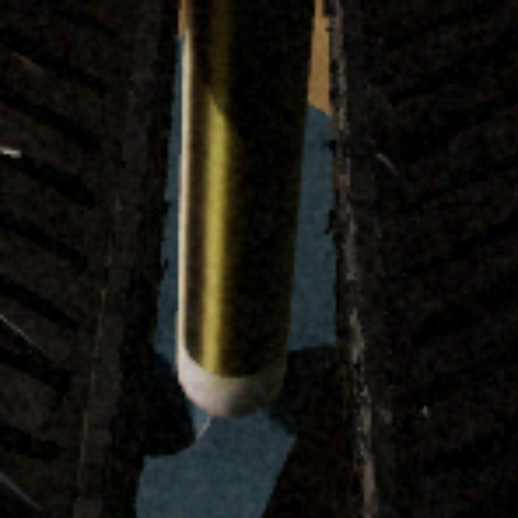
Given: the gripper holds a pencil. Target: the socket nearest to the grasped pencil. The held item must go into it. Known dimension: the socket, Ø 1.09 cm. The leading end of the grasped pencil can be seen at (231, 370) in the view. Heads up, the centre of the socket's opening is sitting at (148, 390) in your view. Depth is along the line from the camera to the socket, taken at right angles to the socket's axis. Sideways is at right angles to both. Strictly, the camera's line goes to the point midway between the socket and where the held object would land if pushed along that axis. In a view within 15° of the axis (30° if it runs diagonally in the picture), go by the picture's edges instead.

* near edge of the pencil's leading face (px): (209, 418)
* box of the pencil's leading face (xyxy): [177, 319, 284, 423]
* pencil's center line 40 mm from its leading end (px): (246, 73)
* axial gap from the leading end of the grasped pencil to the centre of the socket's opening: 4.9 mm
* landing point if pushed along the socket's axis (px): (214, 402)
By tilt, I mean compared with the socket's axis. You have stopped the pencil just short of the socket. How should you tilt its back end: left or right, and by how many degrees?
Right, 12°
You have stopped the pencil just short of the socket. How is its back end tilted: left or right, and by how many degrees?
Left, 12°
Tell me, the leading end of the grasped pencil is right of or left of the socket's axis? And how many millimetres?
right, 5.0 mm
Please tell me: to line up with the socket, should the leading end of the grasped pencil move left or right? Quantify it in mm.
left, 5.0 mm
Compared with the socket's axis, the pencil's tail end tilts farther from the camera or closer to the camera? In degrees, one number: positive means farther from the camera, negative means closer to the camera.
-8
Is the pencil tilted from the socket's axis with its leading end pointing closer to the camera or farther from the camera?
farther
